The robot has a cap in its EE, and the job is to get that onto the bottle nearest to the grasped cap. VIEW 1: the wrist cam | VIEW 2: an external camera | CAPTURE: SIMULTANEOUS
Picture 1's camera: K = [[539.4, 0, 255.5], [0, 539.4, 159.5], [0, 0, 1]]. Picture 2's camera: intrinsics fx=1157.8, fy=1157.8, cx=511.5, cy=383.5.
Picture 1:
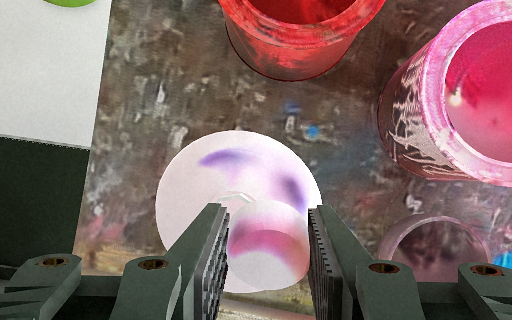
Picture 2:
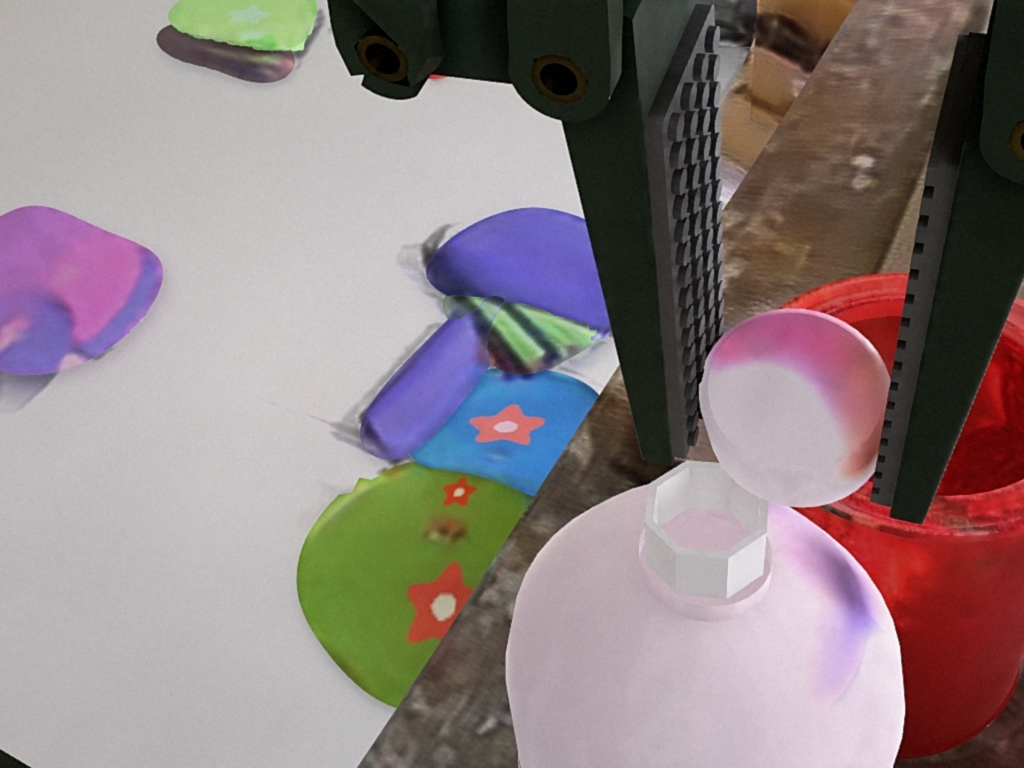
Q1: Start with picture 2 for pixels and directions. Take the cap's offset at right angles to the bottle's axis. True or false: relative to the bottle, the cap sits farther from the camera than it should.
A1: False
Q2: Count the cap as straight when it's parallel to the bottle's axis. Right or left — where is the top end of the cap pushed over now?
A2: It is pushed over to the left.
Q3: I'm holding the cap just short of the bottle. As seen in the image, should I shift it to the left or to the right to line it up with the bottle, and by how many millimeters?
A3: To the left, 13.4 mm
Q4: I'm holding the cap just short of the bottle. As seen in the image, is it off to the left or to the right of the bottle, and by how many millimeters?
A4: To the right, 13.4 mm
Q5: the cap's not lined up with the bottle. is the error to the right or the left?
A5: to the right
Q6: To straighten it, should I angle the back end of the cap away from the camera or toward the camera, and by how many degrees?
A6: Away from the camera, 26 degrees
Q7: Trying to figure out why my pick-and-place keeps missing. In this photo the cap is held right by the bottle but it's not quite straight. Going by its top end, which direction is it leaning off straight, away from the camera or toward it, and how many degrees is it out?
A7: Toward the camera, 26°
